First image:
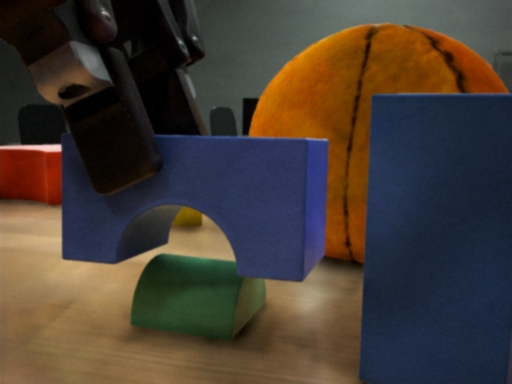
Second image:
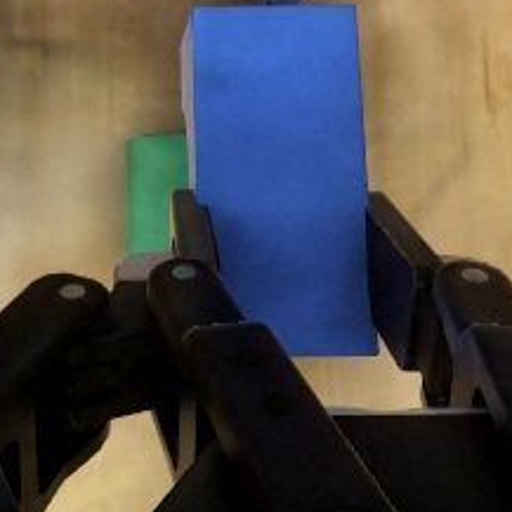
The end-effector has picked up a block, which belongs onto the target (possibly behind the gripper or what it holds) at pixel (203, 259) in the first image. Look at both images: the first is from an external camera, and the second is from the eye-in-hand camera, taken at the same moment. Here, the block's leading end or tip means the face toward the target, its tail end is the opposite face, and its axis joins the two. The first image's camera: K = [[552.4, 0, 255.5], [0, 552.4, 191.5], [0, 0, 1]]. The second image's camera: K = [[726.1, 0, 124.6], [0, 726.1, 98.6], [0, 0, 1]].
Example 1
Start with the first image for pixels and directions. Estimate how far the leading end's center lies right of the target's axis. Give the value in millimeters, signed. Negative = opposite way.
-1.5

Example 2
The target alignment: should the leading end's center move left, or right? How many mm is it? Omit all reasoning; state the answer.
right, 1.5 mm

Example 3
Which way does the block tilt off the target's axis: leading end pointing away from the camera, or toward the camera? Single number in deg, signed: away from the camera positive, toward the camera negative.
-4

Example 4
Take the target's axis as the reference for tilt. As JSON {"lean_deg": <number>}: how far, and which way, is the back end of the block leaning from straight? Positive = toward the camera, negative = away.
{"lean_deg": -4}

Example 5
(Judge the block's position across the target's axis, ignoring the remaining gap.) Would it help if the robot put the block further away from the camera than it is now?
Yes

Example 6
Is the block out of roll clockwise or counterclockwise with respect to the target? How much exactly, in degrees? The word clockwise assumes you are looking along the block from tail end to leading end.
counterclockwise, 1 degree

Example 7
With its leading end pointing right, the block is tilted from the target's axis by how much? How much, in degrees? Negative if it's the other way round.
-1

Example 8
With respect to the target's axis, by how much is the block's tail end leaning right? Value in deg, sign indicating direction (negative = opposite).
1

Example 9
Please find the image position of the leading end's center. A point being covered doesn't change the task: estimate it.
[198, 258]

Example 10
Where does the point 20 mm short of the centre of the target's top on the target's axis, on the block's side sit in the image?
[202, 202]

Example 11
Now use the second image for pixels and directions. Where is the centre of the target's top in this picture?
[196, 198]

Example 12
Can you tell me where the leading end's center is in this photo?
[252, 181]

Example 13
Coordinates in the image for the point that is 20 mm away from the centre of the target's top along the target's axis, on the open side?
[209, 196]

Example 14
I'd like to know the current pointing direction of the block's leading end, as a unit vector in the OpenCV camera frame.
[0.00, 0.15, 0.99]

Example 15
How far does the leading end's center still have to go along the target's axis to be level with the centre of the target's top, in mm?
4.6 mm

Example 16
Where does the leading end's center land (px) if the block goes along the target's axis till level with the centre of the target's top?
[248, 182]

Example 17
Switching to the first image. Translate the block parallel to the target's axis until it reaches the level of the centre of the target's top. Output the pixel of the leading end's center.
[198, 272]

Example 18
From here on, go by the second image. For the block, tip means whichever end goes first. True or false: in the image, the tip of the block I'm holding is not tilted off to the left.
True
